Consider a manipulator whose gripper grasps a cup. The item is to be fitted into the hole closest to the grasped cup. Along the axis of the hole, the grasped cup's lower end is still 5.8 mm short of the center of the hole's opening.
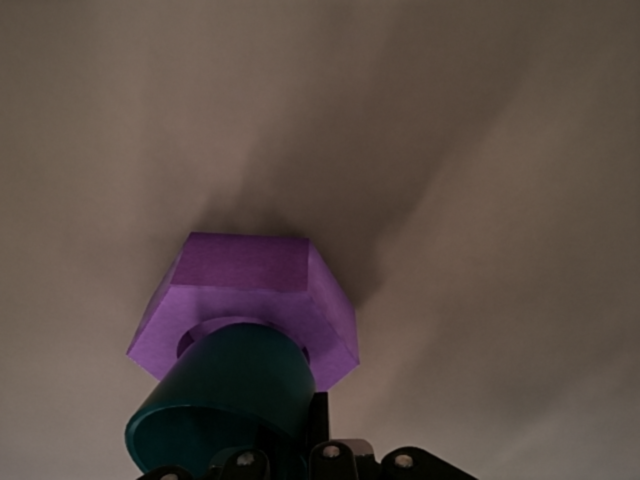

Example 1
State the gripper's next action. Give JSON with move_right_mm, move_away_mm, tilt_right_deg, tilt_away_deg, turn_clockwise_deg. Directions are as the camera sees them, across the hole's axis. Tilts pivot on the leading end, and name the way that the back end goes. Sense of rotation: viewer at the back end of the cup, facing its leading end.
{"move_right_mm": -5.1, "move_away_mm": 8.5, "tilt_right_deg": 9, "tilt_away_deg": 5, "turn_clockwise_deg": 0}

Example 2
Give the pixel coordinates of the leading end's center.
(256, 361)

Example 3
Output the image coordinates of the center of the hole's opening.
(243, 360)

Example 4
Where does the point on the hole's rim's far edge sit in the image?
(238, 396)

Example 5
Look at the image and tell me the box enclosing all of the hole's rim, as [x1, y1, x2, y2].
[176, 316, 309, 397]

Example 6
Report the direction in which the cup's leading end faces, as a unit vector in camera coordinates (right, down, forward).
[0.14, -0.52, 0.84]

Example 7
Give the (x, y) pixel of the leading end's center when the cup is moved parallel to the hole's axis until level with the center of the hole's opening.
(257, 350)

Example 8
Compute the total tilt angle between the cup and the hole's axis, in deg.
11
